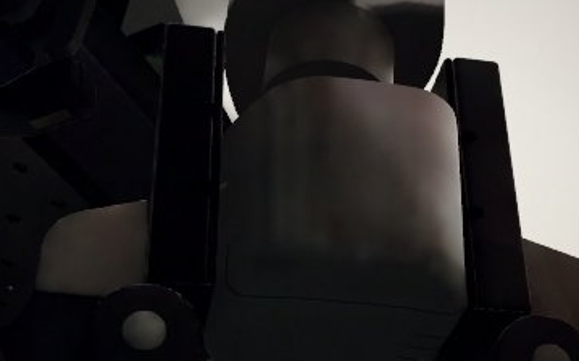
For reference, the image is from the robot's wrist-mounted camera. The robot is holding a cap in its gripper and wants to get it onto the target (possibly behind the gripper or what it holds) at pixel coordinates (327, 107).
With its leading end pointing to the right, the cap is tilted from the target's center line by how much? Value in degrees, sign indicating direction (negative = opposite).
-3
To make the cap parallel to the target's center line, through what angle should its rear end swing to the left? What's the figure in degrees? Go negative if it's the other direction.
3
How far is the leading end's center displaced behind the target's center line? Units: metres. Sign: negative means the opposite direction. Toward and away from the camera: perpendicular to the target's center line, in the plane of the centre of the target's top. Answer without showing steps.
-0.0028
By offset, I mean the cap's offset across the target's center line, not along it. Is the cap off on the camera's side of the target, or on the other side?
the camera's side
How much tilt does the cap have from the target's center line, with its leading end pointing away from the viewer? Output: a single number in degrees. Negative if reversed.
-10
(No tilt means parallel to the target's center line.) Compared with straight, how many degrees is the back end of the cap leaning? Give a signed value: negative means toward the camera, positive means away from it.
+10°
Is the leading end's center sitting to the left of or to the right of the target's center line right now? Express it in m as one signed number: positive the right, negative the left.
0.0008
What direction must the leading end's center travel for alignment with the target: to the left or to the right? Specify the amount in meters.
0.0008 m left
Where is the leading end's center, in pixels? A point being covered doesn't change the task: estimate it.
[328, 174]
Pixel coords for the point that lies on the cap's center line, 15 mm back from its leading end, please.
[327, 284]
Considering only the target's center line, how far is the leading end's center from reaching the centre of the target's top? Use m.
0.0141 m
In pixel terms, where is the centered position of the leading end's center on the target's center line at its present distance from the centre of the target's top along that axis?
[321, 187]
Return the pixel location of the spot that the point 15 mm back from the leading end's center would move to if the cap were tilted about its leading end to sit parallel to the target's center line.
[321, 273]
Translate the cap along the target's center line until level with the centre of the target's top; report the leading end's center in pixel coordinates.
[333, 93]
